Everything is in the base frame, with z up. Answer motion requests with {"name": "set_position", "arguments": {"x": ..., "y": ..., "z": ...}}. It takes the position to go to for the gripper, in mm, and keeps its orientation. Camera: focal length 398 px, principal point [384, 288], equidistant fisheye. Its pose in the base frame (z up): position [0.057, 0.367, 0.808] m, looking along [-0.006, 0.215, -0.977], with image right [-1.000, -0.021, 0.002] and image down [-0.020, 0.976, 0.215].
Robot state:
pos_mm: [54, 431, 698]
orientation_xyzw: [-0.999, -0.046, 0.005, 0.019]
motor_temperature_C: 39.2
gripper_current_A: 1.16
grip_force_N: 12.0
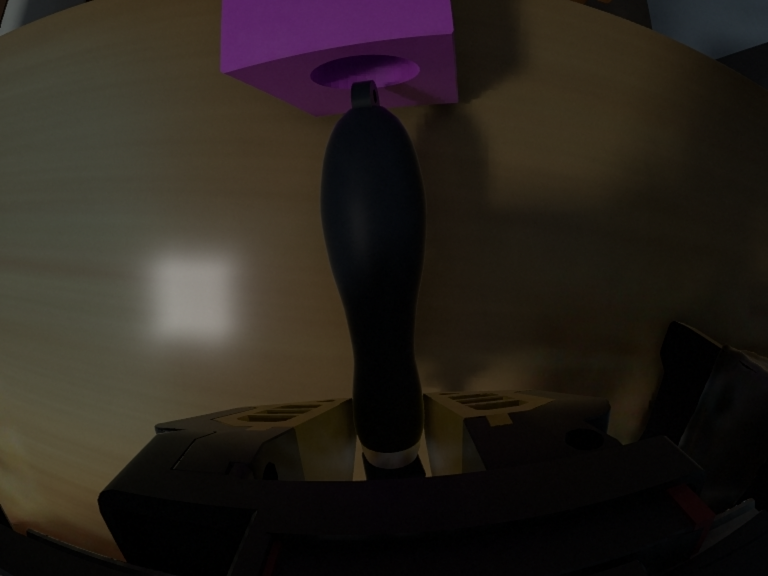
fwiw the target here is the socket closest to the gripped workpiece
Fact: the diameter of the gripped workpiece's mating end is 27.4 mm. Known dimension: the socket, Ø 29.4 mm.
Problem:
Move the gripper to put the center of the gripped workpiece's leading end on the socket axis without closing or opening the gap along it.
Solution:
{"name": "set_position", "arguments": {"x": 54, "y": 431, "z": 698}}

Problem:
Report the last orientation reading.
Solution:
[-0.999, -0.046, 0.005, 0.019]

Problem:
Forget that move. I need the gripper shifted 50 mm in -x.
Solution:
{"name": "set_position", "arguments": {"x": 4, "y": 431, "z": 698}}
